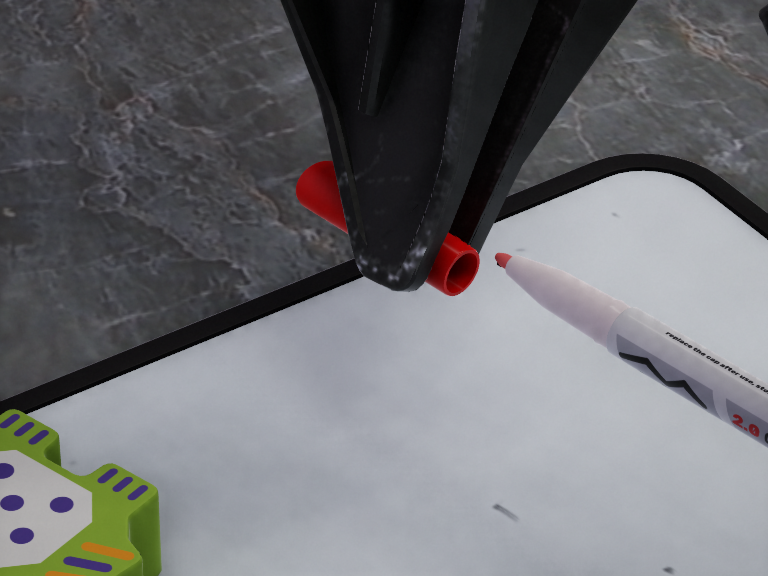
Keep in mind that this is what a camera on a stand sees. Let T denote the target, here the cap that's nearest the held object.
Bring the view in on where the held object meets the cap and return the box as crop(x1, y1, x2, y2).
crop(370, 120, 600, 350)
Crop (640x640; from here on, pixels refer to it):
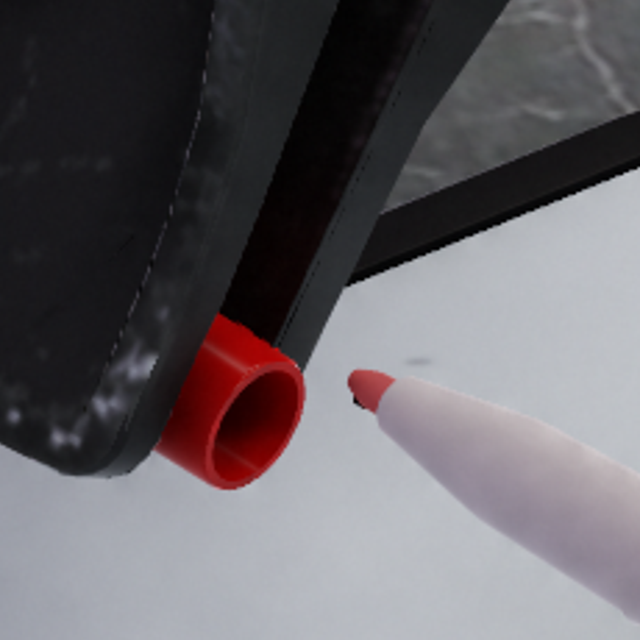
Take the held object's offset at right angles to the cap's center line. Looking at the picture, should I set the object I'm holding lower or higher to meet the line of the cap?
lower
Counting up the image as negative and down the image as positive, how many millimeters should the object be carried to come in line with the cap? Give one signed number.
+6 mm
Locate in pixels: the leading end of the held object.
[351, 377]
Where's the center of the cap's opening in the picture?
[255, 426]
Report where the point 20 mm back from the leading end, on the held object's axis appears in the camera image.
[564, 503]
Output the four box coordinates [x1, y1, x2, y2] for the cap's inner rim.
[212, 370, 298, 481]
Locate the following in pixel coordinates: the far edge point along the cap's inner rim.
[283, 442]
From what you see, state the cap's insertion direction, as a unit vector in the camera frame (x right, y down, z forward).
[-0.71, -0.46, 0.54]
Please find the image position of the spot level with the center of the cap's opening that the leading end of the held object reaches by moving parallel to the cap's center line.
[291, 340]
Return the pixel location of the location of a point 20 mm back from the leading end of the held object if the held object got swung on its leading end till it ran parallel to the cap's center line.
[564, 509]
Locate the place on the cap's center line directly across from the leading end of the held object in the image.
[314, 463]
